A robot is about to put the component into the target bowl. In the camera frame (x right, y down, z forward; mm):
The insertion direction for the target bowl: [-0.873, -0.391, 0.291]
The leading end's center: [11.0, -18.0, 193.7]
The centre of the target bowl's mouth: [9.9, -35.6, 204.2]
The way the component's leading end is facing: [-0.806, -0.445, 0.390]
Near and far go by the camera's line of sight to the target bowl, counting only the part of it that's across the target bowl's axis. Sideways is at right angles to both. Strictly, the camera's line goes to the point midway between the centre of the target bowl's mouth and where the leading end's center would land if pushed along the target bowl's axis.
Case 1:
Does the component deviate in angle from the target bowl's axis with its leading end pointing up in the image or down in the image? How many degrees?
up, 3 degrees

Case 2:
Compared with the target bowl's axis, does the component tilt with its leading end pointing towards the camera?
no

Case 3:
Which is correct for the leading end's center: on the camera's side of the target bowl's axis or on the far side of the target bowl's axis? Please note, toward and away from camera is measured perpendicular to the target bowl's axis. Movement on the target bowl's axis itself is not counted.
camera's side

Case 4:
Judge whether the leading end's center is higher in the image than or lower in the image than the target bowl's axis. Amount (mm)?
lower, 14.3 mm
